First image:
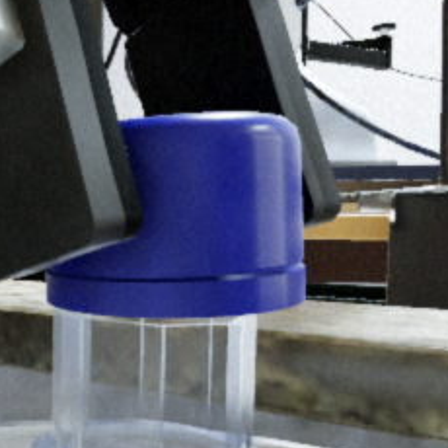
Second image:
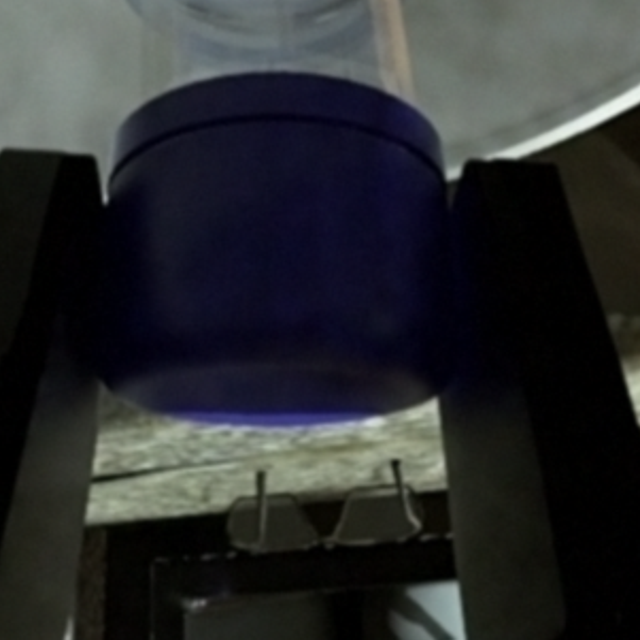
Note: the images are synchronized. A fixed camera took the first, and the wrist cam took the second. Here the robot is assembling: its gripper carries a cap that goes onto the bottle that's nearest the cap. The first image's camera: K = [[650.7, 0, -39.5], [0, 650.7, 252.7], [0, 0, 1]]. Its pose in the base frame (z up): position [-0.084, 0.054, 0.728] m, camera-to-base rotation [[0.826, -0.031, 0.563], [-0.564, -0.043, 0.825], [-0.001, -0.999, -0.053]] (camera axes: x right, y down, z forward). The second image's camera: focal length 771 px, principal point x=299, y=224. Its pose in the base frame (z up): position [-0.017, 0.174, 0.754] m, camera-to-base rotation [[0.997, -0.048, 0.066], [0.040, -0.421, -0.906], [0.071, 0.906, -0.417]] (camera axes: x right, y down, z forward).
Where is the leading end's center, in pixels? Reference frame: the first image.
x=168, y=295
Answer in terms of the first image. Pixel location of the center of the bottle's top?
x=152, y=309
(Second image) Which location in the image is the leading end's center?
x=278, y=170
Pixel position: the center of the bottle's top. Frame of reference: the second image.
x=281, y=134
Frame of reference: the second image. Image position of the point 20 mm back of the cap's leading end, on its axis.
x=277, y=376
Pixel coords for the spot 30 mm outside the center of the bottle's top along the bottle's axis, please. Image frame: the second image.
x=305, y=465
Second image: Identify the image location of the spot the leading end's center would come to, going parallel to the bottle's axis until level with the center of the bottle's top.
x=276, y=150
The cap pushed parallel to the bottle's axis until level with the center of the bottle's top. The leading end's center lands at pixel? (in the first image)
x=168, y=312
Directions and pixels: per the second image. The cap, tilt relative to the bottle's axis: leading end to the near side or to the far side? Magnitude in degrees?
far side, 1°
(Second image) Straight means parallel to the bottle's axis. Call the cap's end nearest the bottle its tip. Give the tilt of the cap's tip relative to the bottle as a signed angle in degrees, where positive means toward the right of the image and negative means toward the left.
+3°
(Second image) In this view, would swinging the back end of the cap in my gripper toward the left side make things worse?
Yes
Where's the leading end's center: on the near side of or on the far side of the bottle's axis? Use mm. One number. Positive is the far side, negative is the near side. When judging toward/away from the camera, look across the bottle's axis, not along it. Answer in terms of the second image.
+3
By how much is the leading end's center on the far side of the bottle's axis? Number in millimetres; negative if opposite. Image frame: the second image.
+3
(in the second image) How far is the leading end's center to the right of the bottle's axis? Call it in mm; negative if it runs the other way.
-1
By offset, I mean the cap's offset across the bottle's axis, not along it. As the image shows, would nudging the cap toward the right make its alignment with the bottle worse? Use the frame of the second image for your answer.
No
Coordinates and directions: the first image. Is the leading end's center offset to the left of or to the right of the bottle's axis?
right
